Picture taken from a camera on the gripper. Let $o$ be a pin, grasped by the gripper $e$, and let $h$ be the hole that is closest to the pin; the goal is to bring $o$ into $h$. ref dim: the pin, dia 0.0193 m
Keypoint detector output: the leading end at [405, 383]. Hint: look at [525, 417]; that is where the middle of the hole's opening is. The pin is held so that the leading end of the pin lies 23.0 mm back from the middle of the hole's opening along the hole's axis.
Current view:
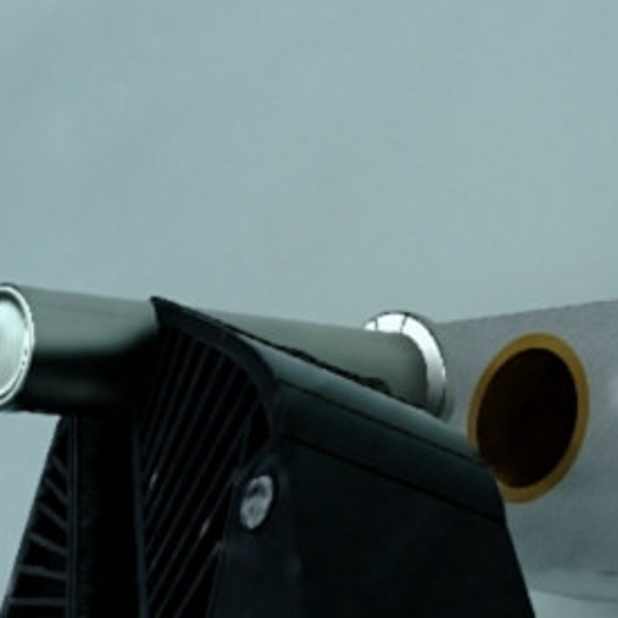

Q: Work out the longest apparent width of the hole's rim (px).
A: 143
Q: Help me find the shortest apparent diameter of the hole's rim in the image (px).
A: 97
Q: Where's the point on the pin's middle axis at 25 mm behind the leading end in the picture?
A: [269, 371]
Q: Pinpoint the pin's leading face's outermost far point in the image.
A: [355, 370]
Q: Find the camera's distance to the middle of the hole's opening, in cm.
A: 21.0 cm
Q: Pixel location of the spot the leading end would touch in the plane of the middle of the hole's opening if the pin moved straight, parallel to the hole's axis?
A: [526, 419]
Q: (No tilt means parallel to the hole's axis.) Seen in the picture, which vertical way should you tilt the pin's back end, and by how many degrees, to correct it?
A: Up, 7°
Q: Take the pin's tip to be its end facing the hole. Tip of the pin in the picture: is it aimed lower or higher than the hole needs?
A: higher
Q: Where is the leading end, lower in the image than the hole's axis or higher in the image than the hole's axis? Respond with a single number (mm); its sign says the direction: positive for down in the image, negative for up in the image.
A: 0
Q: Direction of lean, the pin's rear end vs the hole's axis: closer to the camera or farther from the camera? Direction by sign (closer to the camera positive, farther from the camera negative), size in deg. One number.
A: +11
